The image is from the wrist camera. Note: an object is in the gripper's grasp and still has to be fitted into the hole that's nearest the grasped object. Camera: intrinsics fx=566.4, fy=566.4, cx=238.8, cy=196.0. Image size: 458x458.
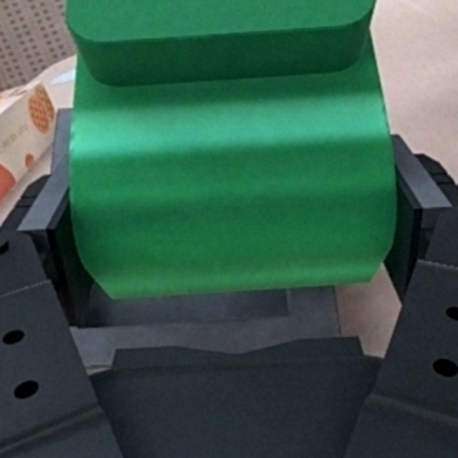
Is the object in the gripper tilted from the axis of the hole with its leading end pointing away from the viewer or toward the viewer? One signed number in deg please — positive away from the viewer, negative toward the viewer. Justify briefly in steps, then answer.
If it were straight, the object would be seen about 31° from end-on
It's seen about 28° from end-on
Its rear end leans 31 - 28 = 3° toward the viewer, so its leading end points away from the viewer
=> +3
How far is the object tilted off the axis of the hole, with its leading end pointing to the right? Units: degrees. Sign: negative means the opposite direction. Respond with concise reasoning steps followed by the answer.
Leading end at (234, 175)
50 mm back along its center line: (222, 48)
If it were straight, that would be at (229, 36)
The difference has a component of 8.6 px to the left
At about 5.46 px/mm, that's 8.6 / 5.46 = 1.6 mm
Its rear end leans asin(1.6 / 50) = 2° that way, so its leading end points to the right
=> +2
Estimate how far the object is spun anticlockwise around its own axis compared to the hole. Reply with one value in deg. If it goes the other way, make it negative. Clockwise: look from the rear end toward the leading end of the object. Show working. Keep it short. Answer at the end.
Across its leading end, its midline runs from (115, 183) to (353, 167)
Matched to the hole, that would run from (115, 183) to (352, 166)
So it's rolled about 0°
=> 0
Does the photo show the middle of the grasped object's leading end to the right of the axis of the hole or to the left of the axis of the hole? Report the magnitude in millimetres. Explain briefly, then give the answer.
Leading end at (234, 175), hole at (183, 224)
Gap along the axis ≈ 36.1 mm
Pushed straight in, it lands at (236, 233)
Its miss has a component of 51.2 px to the right
Scale that way ≈ 3.14 px/mm
Offset = 51.2 / 3.14 = 16.3 mm
=> right, 16.3 mm
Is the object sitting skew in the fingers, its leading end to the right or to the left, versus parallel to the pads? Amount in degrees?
0°
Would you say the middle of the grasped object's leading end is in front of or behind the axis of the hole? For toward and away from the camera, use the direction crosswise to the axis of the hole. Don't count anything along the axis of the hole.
in front
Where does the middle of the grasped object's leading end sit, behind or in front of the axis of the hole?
in front
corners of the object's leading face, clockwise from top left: (119, 85), (337, 70), (371, 283), (111, 300)
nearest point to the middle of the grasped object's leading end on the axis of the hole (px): (170, 165)
